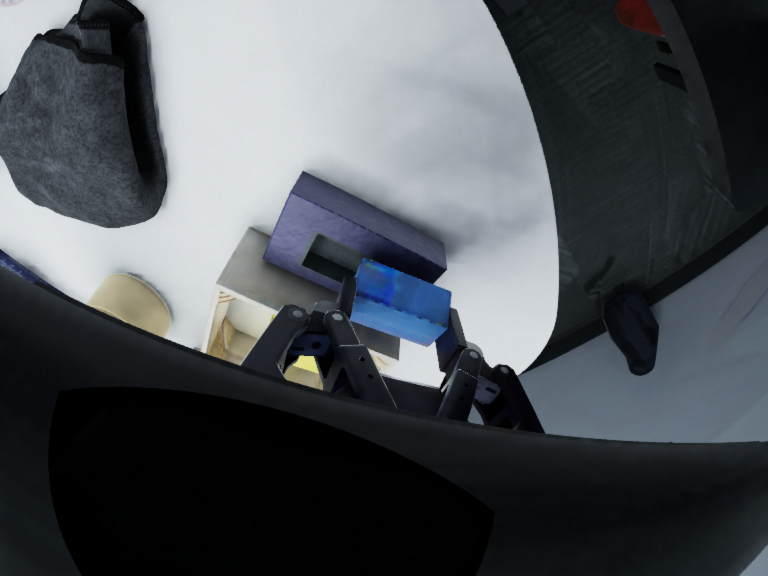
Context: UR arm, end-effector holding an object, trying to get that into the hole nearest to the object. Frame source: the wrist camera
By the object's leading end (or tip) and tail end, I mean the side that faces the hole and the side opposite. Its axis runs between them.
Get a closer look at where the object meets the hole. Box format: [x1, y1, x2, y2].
[220, 80, 520, 380]
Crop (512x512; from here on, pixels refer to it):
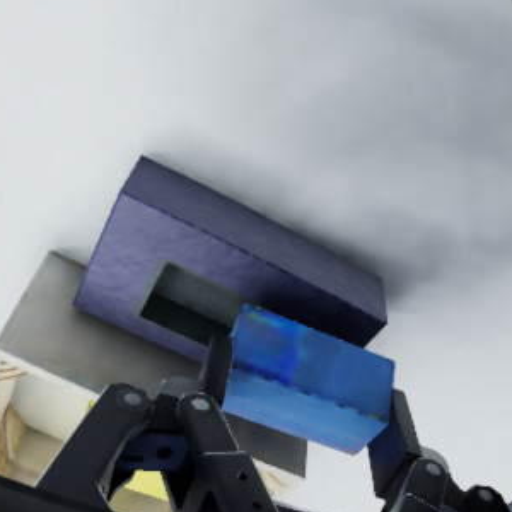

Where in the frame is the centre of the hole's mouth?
(223,322)

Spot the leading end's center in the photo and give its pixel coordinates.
(309,353)

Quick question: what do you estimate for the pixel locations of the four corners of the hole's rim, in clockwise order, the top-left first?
(166,261), (312,330), (273,376), (138,315)

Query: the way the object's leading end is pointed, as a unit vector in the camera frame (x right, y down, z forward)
[0.19, -0.78, 0.60]

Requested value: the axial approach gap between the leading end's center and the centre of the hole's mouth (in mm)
8 mm

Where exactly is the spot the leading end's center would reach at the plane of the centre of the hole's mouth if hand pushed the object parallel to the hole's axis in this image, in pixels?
(309,338)

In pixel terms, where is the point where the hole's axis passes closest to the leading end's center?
(221,337)

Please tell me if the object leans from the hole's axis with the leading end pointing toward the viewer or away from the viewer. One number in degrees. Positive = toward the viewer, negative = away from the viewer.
9

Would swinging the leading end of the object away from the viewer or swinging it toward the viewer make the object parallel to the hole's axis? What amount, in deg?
away, 9°

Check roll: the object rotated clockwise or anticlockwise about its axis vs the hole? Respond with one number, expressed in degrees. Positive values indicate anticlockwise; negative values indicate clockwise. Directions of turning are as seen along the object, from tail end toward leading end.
9

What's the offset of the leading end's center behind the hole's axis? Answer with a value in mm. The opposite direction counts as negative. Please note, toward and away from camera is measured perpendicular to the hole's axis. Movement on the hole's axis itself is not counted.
3

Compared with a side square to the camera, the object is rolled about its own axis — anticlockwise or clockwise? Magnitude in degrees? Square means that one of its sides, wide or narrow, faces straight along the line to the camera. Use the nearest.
clockwise, 15°

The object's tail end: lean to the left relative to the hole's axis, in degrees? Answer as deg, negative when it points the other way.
7
